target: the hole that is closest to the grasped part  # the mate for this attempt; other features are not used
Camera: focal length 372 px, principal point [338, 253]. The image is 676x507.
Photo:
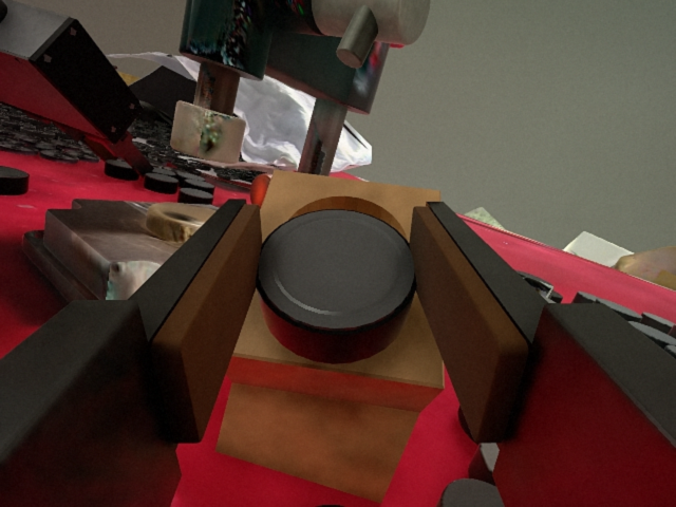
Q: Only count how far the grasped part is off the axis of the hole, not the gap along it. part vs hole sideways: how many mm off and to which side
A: 1 mm, left
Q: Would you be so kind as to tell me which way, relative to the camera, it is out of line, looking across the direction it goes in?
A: Toward the camera
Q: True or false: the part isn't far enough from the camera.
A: True
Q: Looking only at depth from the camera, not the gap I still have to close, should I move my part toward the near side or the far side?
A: Toward the far side.
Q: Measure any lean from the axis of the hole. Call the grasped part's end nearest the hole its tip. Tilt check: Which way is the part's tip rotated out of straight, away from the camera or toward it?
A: The tip is rotated 8° toward the camera.
